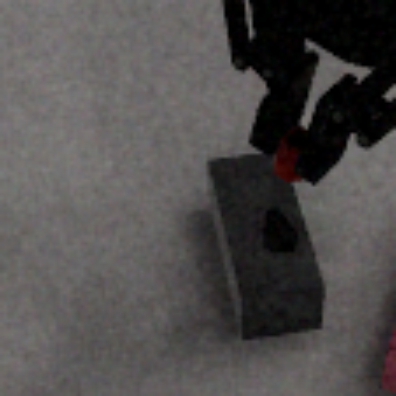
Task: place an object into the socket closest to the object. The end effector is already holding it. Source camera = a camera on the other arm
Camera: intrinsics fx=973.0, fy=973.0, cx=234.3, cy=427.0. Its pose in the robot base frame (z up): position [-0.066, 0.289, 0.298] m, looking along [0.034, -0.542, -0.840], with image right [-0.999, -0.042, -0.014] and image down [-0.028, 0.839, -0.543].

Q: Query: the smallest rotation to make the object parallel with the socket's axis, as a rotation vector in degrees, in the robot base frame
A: [6, 8, 0]
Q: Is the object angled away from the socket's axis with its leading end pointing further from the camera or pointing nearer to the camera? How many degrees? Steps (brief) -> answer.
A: If it were straight, the object would be seen about 48° from end-on
It's seen about 43° from end-on
Its top leans 48 - 43 = 5° nearer to the camera, so its leading end points further from the camera
Answer: Further, 5°
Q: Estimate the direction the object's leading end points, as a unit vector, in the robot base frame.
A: [0.15, -0.11, -0.98]
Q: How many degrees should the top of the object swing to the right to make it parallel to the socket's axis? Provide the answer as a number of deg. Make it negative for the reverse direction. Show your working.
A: Leading end at (287, 157)
10 mm back along its center line: (293, 137)
If it were straight, that would be at (288, 135)
The difference has a component of 4.3 px to the right
At about 2.95 px/mm, that's 4.3 / 2.95 = 1.5 mm
Its top leans asin(1.5 / 10) = 9° that way, so its leading end points to the left
Answer: -9
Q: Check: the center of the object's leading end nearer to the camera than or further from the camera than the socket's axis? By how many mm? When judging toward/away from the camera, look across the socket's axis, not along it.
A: Further, 2.2 mm
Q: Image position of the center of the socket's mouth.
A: (278, 230)
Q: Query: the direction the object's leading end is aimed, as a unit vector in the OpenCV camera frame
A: [-0.13, 0.44, 0.89]
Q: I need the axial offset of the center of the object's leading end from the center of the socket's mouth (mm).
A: 33.2 mm
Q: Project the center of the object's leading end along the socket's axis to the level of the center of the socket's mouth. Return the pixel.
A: (285, 226)
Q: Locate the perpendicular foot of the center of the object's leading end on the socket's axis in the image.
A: (280, 162)
